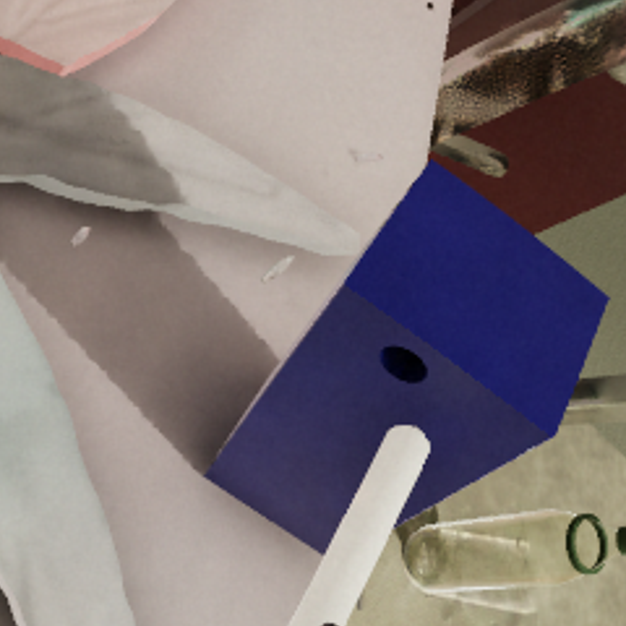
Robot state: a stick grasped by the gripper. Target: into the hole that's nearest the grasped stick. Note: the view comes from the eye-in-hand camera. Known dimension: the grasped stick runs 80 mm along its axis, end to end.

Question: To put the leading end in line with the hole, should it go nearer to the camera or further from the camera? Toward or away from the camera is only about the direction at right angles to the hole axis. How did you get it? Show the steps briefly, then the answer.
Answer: Leading end at [413, 433], hole at [403, 364]
Gap along the axis ≈ 4.3 mm
Pushed straight in, it lands at [423, 412]
Its miss has a component of 32.1 px further from the camera
Scale that way ≈ 3.75 px/mm
Offset = 32.1 / 3.75 = 8.6 mm
Answer: Nearer
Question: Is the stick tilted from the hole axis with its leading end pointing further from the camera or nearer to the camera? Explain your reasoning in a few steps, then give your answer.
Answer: Leading end at [413, 433]
30 mm back along its center line: [329, 601]
If it were straight, that would be at [325, 595]
The difference has a component of 3.7 px further from the camera
At about 2.35 px/mm, that's 3.7 / 2.35 = 1.6 mm
Its rear end leans asin(1.6 / 30) = 3° that way, so its leading end points nearer to the camera
Answer: Nearer
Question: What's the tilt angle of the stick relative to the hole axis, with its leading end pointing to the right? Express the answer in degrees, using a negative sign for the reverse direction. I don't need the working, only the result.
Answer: -2
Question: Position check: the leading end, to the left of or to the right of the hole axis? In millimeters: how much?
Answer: Right, 6.3 mm
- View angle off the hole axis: 54 deg
